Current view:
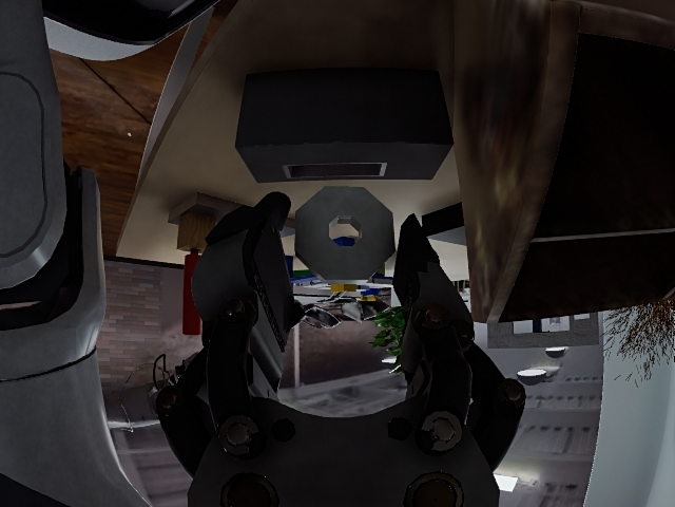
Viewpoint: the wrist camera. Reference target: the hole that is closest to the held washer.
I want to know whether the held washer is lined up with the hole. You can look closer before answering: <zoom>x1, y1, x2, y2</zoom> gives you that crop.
<zoom>270, 110, 490, 330</zoom>
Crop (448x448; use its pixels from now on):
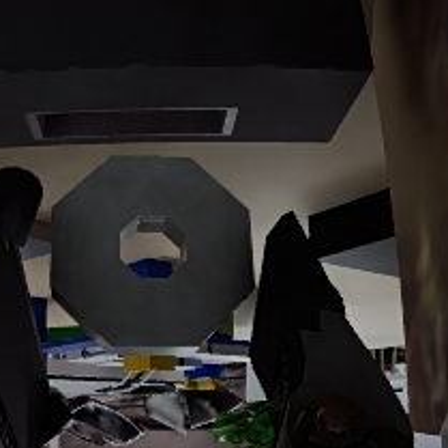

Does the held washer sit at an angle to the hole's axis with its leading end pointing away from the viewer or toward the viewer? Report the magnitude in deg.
5.2° away

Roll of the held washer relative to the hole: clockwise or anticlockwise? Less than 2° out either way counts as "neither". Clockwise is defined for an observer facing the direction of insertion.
Clockwise

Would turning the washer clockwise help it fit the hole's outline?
No.

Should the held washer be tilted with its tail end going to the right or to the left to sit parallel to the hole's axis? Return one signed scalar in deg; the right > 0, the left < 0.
0.0

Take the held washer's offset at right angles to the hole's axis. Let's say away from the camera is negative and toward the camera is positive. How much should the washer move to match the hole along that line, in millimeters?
-10.3 mm

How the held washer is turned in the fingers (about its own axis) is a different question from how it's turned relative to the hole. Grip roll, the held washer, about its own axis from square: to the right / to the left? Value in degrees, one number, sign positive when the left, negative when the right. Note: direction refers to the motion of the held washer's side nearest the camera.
-6.3

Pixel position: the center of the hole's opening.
(131, 123)

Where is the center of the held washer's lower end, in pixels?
(149, 165)

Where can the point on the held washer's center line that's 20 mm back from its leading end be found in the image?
(151, 253)

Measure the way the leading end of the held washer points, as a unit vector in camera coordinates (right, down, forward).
[-0.01, -0.96, 0.28]

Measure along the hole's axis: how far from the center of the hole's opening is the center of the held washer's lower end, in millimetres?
15.2 mm

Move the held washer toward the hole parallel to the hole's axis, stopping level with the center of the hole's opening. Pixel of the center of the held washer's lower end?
(147, 102)

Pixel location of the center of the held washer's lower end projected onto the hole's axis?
(132, 182)

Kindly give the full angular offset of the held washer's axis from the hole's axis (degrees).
5.2
